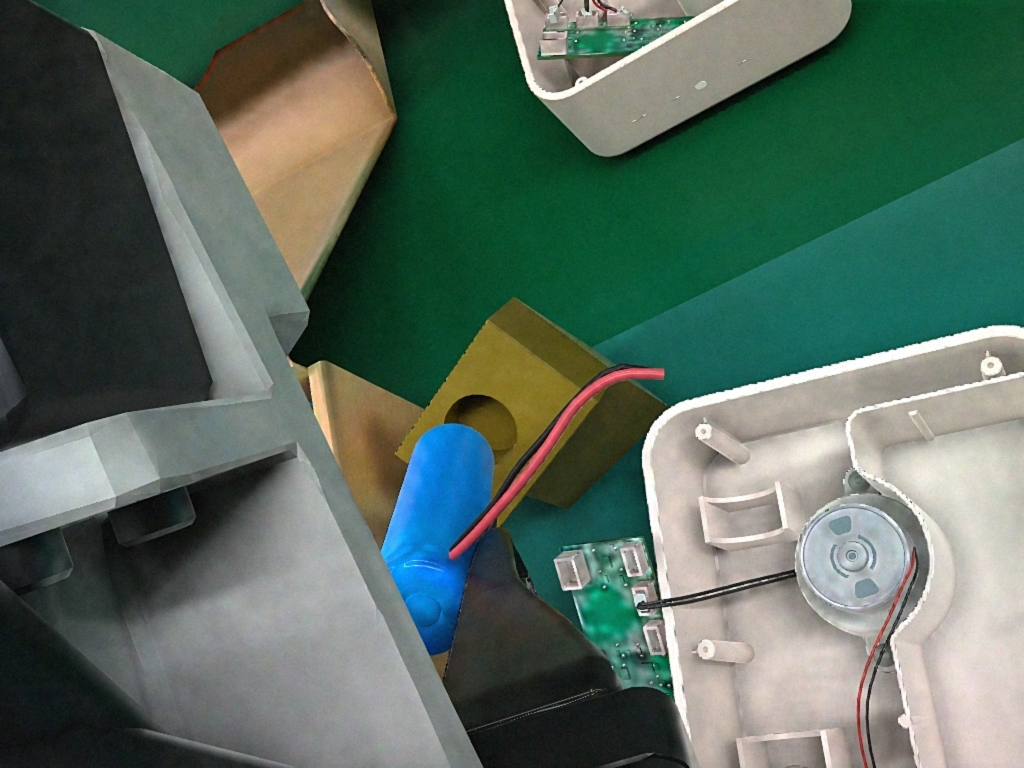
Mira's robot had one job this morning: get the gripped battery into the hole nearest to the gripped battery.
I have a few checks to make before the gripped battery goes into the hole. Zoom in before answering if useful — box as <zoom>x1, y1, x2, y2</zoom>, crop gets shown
<zoom>230, 210, 620, 600</zoom>
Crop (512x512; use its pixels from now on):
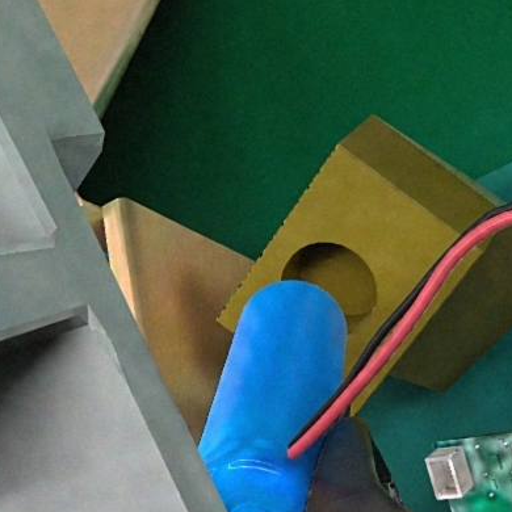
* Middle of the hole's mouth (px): [328, 289]
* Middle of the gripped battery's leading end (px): [293, 329]
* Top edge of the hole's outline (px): [328, 242]
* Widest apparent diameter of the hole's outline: 100 px
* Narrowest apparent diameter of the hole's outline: 90 px
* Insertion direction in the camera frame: [0.26, -0.30, 0.92]
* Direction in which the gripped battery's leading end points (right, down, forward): [0.02, -0.30, 0.95]
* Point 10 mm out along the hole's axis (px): [312, 308]
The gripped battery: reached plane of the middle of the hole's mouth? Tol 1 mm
No
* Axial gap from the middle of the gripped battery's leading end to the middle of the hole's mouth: 29 mm
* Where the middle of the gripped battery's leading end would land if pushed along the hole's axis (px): [341, 272]
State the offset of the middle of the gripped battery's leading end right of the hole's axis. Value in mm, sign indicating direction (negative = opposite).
3
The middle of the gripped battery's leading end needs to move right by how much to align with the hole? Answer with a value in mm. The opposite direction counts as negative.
-3
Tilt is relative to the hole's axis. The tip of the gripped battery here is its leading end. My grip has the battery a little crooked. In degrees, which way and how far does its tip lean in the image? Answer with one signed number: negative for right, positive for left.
14°
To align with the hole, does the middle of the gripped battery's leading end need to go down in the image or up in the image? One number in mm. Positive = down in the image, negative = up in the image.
4
